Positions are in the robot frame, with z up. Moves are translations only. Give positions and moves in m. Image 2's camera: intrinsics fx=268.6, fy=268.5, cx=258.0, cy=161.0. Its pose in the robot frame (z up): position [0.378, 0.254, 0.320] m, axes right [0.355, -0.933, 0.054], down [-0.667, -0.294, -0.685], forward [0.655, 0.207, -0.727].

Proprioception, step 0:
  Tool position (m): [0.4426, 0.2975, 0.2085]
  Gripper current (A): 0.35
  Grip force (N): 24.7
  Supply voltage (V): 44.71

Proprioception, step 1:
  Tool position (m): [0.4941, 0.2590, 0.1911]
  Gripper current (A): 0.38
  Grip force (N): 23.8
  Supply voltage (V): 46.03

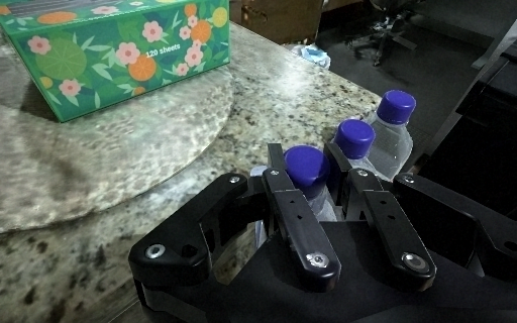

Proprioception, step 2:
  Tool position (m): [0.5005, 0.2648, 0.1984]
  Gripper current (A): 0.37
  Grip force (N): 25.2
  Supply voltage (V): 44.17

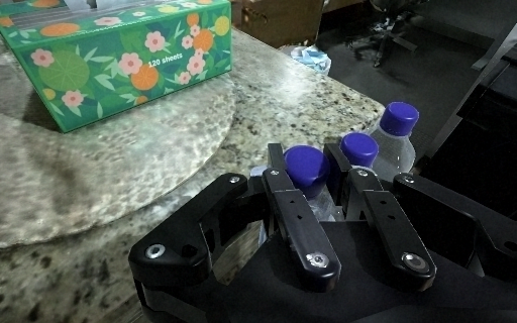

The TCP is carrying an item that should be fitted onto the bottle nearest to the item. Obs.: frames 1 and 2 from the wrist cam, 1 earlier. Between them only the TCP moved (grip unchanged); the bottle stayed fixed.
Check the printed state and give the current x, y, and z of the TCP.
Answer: [0.5005, 0.2648, 0.1984]

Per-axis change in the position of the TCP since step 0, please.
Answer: [0.0579, -0.0327, -0.0101]

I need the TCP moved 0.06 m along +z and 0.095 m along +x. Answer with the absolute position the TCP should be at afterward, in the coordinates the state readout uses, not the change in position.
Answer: [0.5955, 0.2648, 0.2584]

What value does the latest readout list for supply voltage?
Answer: 44.17 V
